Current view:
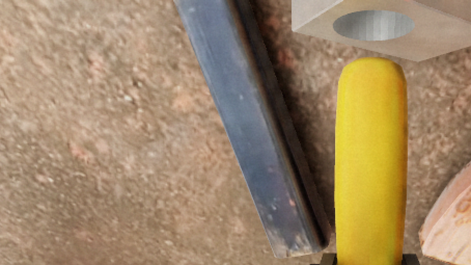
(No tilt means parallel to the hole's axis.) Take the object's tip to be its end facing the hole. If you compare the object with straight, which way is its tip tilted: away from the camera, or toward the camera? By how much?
Toward the camera, 3 degrees
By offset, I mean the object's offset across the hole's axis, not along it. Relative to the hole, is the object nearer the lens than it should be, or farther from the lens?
Farther
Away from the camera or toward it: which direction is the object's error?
Away from the camera.
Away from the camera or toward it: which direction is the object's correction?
Toward the camera.
